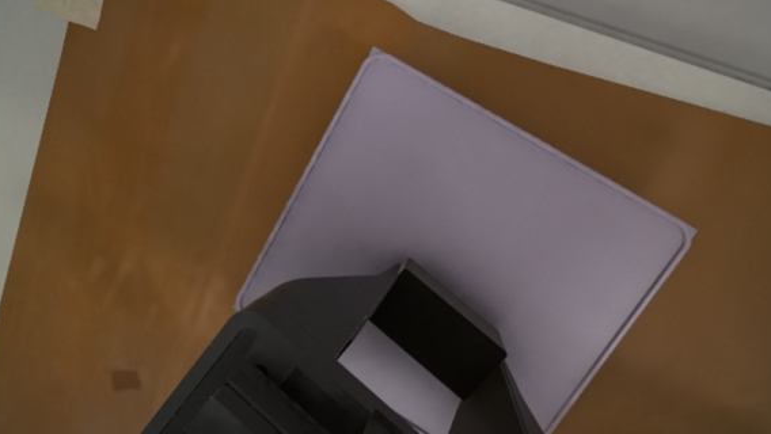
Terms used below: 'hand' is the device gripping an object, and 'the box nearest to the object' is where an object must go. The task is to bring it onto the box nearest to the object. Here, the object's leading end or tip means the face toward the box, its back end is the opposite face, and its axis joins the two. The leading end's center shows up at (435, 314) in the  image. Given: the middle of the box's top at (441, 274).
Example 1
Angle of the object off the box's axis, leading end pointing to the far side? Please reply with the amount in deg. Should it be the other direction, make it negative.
+1

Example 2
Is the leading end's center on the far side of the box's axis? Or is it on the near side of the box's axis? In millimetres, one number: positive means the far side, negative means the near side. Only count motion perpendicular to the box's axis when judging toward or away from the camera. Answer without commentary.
+17.2

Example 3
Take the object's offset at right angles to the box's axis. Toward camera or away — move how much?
17.2 mm toward the camera.

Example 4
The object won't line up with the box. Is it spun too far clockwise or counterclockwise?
It's spun 8° too far clockwise.

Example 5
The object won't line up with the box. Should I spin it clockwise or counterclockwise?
Spin it 8° counterclockwise.

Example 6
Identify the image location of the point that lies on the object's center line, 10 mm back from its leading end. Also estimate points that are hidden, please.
(435, 324)

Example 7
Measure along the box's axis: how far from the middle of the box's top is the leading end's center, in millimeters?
3.2 mm

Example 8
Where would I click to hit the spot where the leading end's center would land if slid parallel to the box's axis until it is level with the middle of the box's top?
(435, 311)

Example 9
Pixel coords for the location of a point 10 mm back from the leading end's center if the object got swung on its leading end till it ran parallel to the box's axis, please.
(434, 325)
